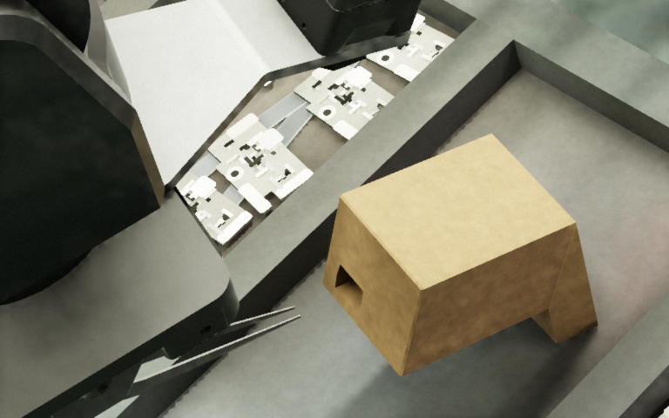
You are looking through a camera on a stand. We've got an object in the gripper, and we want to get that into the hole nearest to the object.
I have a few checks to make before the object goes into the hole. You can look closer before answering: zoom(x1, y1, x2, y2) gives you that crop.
zoom(140, 140, 380, 380)
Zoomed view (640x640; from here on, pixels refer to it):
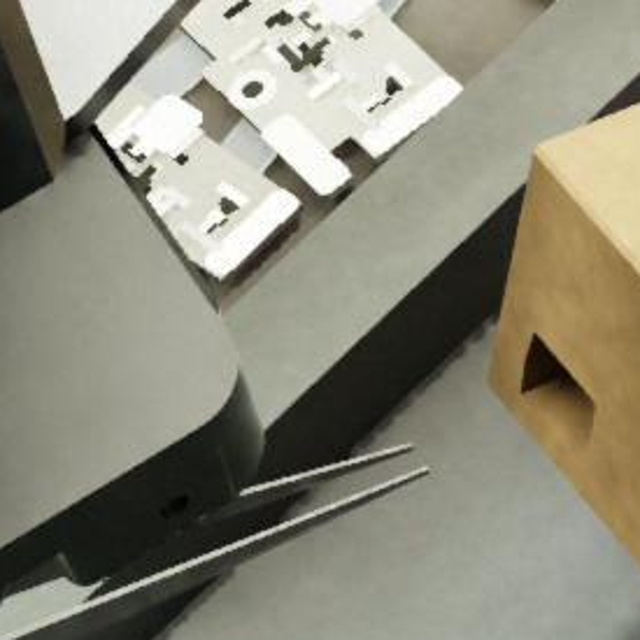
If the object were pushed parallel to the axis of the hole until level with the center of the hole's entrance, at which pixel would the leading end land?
(558,398)
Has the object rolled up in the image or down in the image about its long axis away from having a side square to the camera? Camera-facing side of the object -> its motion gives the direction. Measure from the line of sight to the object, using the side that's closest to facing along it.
up
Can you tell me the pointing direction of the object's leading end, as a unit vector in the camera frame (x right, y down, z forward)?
[0.82, -0.29, 0.49]
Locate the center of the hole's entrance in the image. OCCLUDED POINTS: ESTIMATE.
(557,398)
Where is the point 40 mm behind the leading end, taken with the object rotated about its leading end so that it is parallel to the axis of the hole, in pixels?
(77,606)
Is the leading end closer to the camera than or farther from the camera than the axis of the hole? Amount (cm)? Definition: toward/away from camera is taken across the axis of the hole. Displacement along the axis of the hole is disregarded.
0.0 cm
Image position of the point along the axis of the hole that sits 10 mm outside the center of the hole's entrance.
(476,433)
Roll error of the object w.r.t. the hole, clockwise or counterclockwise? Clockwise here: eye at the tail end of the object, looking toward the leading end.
clockwise
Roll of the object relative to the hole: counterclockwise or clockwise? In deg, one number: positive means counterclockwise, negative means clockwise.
-9
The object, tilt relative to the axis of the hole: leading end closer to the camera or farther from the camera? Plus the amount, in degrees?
farther, 1°
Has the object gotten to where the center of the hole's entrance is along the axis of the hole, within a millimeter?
no
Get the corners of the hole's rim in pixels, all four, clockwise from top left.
(531,328), (597,406), (583,469), (518,391)
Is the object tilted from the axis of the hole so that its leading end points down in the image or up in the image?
down
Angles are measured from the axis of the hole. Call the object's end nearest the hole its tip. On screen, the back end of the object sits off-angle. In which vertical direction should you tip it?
Down
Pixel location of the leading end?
(419,458)
